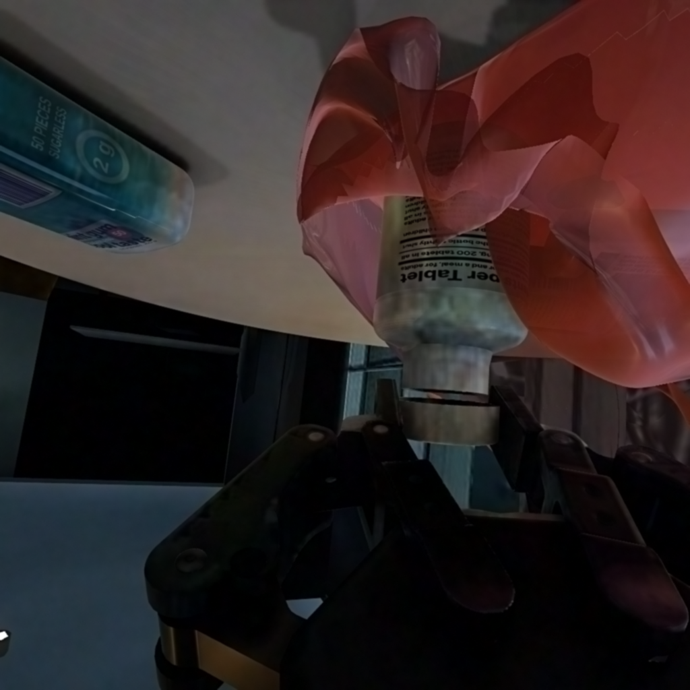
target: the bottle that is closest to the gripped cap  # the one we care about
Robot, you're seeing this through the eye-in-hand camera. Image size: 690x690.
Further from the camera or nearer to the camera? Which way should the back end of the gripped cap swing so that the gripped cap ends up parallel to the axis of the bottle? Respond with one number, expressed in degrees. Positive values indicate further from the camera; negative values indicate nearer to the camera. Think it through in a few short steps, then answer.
If it were straight, the gripped cap would be seen about 88° from end-on
It's seen about 93° from end-on
Its back end leans 93 - 88 = 5° further from the camera, so its leading end points nearer to the camera
=> -5
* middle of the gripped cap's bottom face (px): [443, 401]
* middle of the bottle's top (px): [443, 391]
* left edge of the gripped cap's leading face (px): [390, 397]
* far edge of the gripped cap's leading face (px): [443, 398]
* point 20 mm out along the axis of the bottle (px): [440, 447]
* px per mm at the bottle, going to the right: 2.8
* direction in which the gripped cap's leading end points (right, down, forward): [0.06, -1.00, 0.06]
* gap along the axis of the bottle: 3.4 mm
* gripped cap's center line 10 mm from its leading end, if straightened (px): [442, 428]
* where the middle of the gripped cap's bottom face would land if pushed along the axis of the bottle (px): [444, 392]
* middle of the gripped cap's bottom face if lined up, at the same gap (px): [443, 401]
